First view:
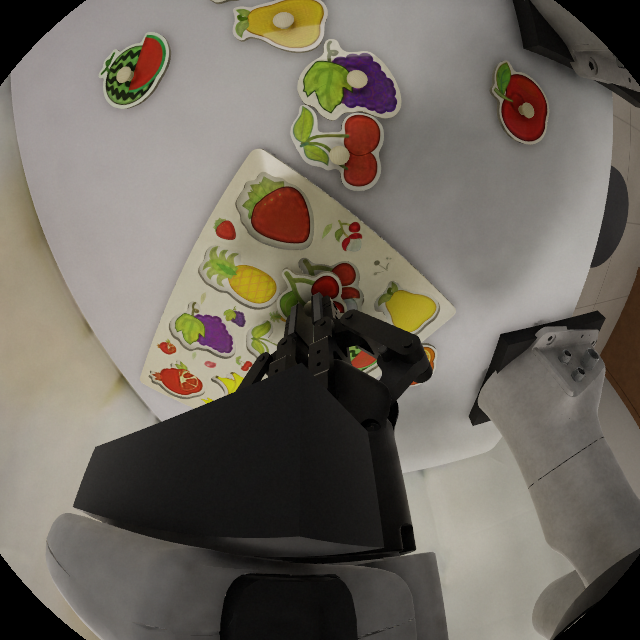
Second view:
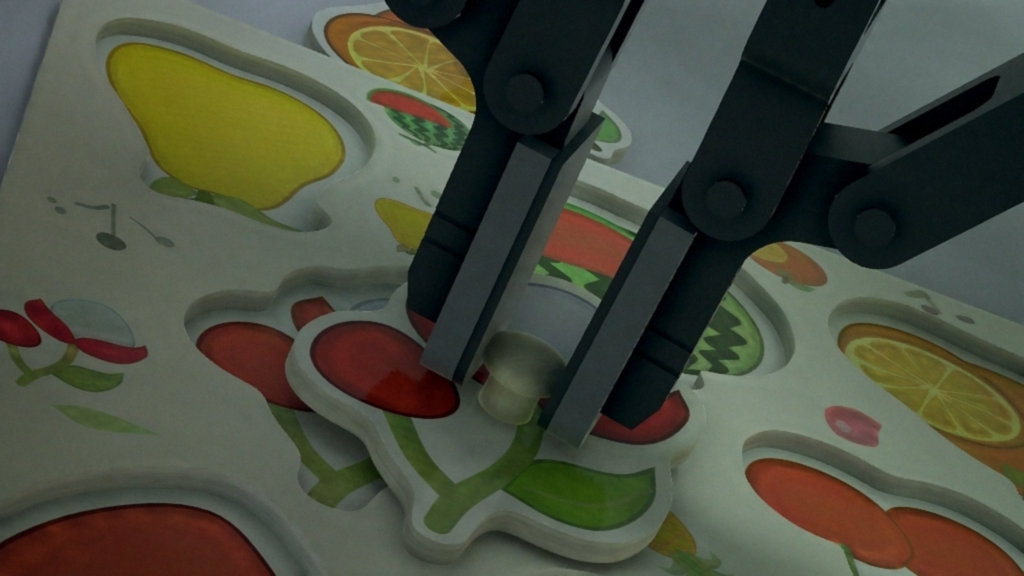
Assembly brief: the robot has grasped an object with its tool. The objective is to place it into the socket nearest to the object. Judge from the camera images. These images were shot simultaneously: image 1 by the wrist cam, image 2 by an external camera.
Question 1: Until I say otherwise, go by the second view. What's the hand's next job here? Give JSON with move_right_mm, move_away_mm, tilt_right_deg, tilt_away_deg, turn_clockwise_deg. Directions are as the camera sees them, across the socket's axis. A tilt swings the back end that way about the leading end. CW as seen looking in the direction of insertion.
{"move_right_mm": -14.9, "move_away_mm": 2.9, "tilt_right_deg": 0, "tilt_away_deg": 4, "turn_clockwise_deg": 0}
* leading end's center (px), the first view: (312, 306)
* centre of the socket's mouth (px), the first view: (329, 296)
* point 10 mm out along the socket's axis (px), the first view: (329, 303)
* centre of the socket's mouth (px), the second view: (411, 387)
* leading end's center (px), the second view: (510, 421)
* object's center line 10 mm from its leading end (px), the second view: (538, 367)
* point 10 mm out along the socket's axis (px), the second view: (438, 330)
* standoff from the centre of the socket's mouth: 3.6 mm
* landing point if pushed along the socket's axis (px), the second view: (500, 441)
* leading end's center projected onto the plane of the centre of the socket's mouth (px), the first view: (312, 303)
